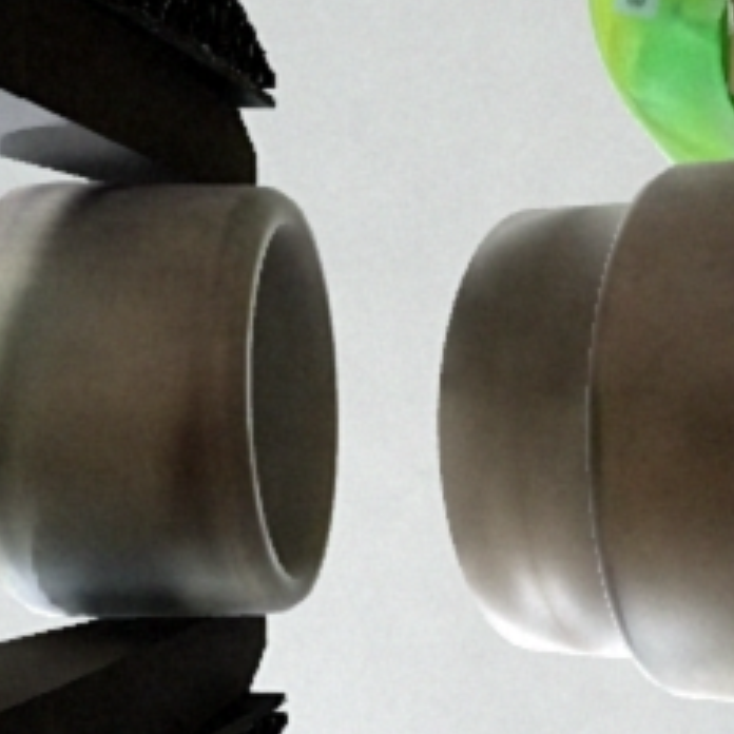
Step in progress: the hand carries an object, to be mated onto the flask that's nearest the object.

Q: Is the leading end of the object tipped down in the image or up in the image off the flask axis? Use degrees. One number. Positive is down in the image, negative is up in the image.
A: 0

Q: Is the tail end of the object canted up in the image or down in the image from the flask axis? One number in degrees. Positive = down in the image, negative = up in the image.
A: 0

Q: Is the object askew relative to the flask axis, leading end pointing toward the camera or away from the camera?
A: away

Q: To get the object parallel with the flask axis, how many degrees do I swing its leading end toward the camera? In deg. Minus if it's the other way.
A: 25
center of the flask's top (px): [548, 433]
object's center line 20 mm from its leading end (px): [158, 402]

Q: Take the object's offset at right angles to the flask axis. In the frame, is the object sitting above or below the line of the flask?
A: Above

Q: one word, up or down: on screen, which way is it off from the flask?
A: up

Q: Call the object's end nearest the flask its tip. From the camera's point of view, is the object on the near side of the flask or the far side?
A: The far side.

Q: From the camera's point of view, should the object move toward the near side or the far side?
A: Toward the near side.
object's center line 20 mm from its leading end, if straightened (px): [191, 404]
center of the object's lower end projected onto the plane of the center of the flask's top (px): [590, 401]
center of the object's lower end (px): [299, 403]
